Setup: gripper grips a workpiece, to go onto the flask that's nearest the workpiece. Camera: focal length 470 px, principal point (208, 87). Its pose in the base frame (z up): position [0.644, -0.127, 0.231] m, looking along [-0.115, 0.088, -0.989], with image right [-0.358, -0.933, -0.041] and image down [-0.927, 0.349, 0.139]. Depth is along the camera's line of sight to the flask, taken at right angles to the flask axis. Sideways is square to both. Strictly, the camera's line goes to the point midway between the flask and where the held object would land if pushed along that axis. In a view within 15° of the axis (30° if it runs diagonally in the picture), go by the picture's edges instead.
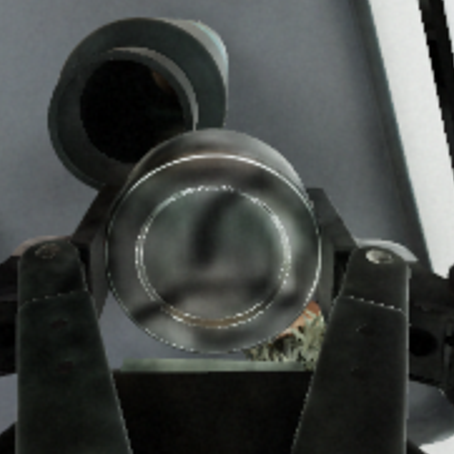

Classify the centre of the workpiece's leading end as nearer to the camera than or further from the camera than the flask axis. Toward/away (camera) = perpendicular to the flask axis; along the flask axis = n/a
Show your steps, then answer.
Leading end at (213, 220), flask at (119, 124)
Gap along the axis ≈ 17.0 mm
Pushed straight on, it lands at (214, 198)
Its miss has a component of 31.5 px further from the camera
Scale that way ≈ 2.9 px/mm
Offset = 31.5 / 2.9 = 10.9 mm
Answer: Further

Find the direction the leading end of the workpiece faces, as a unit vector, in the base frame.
[0.04, 0.01, -1.00]

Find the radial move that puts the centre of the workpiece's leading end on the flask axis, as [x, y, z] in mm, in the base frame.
[34.7, 20.2, 0.0]

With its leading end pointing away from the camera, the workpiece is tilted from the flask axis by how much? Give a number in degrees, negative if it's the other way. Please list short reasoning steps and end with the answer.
If it were straight, the workpiece would be seen about 24° from end-on
It's seen about 26° from end-on
Its back end leans 26 - 24 = 2° further from the camera, so its leading end points nearer to the camera
Answer: -2

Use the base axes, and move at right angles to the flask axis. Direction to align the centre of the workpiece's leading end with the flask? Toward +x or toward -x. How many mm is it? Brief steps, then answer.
Move to the right ≈ -38.7 mm, along [-0.70, -0.72, 0.00]
Move further from the camera ≈ -10.8 mm, along [-0.72, 0.70, 0.00]
x: -38.7 × -0.7 + -10.8 × -0.72 = 34.9 mm
Answer: 34.9 mm +x

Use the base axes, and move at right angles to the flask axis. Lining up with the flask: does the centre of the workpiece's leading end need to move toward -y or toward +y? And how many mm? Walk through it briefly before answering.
Move to the right ≈ -38.7 mm, along [-0.70, -0.72, 0.00]
Move further from the camera ≈ -10.8 mm, along [-0.72, 0.70, 0.00]
y: -38.7 × -0.72 + -10.8 × 0.7 = 20.3 mm
Answer: 20.3 mm +y

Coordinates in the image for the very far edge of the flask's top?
(93, 189)

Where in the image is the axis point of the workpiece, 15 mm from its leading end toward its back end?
(212, 245)

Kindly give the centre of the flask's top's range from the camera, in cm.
15.8 cm

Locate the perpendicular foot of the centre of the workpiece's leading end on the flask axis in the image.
(106, 136)
